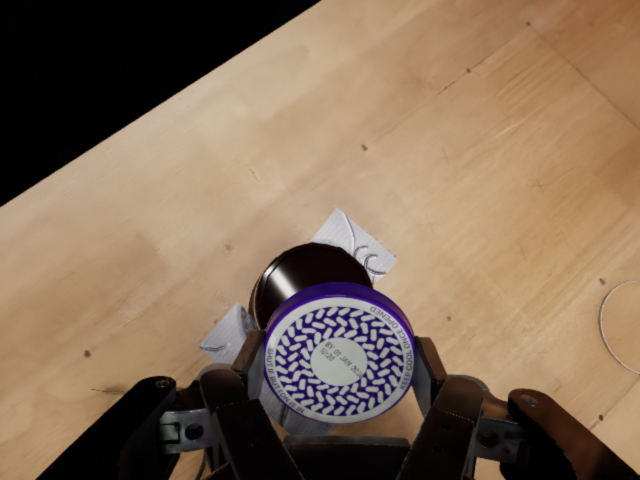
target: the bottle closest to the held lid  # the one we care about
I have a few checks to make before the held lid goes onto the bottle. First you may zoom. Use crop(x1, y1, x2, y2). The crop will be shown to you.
crop(160, 110, 530, 480)
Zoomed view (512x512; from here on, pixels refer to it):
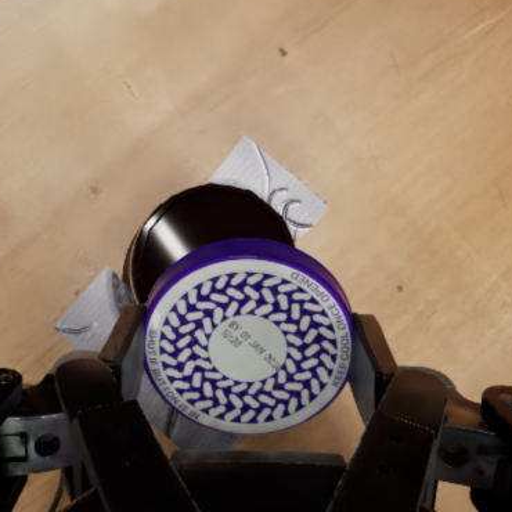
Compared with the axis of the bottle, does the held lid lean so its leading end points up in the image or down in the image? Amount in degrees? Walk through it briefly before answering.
Leading end at (247, 332)
10 mm back along its center line: (247, 352)
If it were straight, that would be at (250, 334)
The difference has a component of 18.1 px down in the image
At about 3.46 px/mm, that's 18.1 / 3.46 = 5.2 mm
Its top leans asin(5.2 / 10) = 31° that way, so its leading end points up in the image
Answer: Up, 31 degrees
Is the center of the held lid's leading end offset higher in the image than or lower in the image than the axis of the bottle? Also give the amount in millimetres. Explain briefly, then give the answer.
Leading end at (247, 332), bottle at (217, 262)
Gap along the axis ≈ 23.8 mm
Pushed straight on, it lands at (241, 328)
Its miss has a component of 66.2 px down in the image
Scale that way ≈ 2.8 px/mm
Offset = 66.2 / 2.8 = 23.6 mm
Answer: Lower, 23.6 mm
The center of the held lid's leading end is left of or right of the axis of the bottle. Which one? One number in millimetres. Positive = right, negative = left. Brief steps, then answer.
Leading end at (247, 332), bottle at (217, 262)
Gap along the axis ≈ 23.8 mm
Pushed straight on, it lands at (241, 328)
Its miss has a component of 23.8 px right
Scale that way ≈ 2.73 px/mm
Offset = 23.8 / 2.73 = 8.7 mm
Answer: 8.7
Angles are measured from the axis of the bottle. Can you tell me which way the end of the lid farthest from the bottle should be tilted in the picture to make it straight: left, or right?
Right
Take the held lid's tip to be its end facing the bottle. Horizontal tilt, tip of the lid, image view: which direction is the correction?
Left
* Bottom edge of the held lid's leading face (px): (248, 417)
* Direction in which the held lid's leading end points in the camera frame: [0.04, -0.33, 0.94]
